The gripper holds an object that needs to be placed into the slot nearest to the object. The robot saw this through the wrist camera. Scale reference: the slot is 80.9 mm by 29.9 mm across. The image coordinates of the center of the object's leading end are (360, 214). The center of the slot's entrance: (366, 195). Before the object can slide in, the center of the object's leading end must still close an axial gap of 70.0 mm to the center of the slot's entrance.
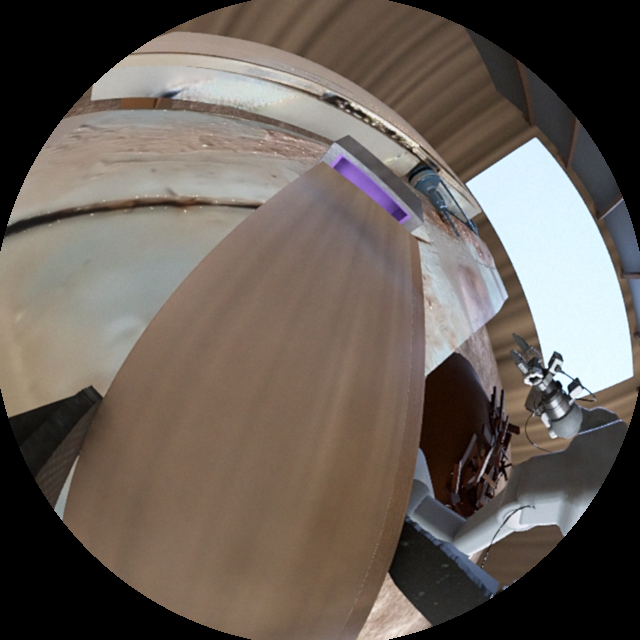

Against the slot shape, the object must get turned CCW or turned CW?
CW
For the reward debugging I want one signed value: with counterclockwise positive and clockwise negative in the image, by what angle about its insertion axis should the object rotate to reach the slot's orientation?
-2.0°
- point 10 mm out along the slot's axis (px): (364, 198)
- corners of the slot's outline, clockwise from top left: (342, 156), (407, 215), (386, 231), (323, 178)
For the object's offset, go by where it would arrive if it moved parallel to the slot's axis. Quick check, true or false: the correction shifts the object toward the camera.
False
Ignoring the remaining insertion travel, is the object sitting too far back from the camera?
No.
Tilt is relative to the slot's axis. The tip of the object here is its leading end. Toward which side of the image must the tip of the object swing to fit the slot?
Right
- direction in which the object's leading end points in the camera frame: [0.27, -0.75, 0.60]
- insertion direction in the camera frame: [0.31, -0.77, 0.55]
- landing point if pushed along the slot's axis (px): (373, 183)
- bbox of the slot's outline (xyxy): [323, 156, 407, 231]
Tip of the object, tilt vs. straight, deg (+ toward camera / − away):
-3.5°
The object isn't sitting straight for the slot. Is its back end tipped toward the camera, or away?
Toward
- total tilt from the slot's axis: 3.8 deg
